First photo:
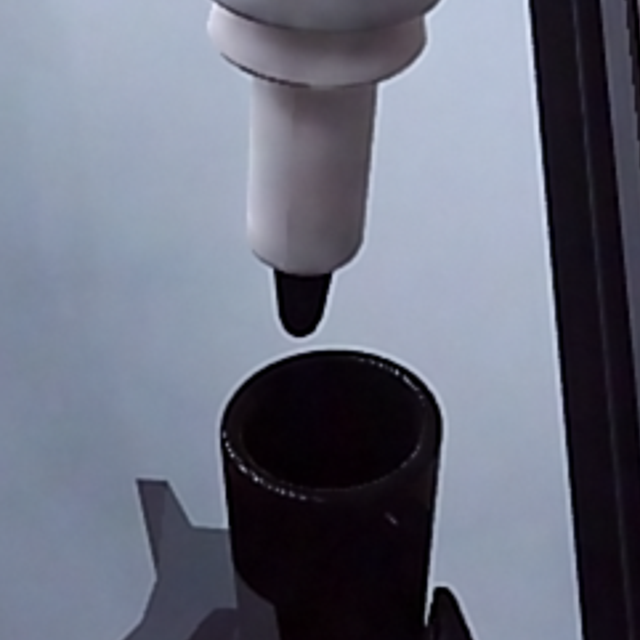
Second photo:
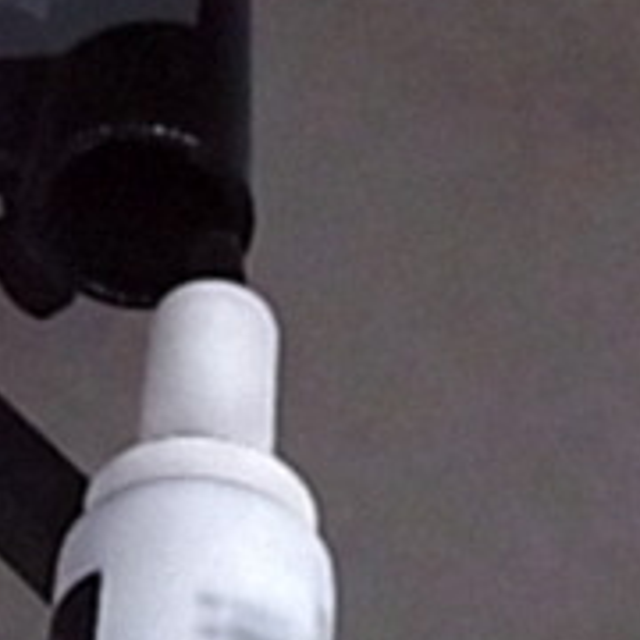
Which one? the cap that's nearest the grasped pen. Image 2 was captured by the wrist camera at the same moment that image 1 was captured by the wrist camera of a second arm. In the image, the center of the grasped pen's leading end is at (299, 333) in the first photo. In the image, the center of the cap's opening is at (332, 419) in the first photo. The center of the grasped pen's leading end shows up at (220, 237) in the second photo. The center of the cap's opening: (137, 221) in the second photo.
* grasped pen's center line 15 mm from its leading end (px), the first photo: (311, 143)
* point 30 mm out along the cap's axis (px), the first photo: (336, 5)
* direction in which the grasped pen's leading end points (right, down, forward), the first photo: [-0.11, 0.86, 0.50]
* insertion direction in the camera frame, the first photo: [-0.06, 0.86, 0.50]
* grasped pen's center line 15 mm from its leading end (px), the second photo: (207, 415)
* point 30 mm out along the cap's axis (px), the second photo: (105, 572)
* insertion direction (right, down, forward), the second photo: [-0.01, -0.78, 0.63]
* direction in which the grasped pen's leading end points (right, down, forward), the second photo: [0.00, -0.81, 0.58]
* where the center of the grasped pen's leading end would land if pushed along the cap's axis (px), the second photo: (222, 206)
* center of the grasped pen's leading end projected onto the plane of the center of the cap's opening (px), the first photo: (299, 368)
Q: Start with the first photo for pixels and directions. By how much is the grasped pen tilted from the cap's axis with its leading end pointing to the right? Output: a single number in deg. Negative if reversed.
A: -3
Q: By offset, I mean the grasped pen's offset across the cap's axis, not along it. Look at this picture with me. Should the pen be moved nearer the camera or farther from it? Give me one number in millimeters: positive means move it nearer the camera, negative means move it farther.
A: +4.9 mm
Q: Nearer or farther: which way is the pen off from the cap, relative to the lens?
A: Farther
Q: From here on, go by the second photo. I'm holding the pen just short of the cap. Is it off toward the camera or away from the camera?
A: It's off toward the camera.
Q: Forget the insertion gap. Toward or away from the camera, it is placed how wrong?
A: Too much toward the camera
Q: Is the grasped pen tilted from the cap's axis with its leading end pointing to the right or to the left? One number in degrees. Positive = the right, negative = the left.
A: 0
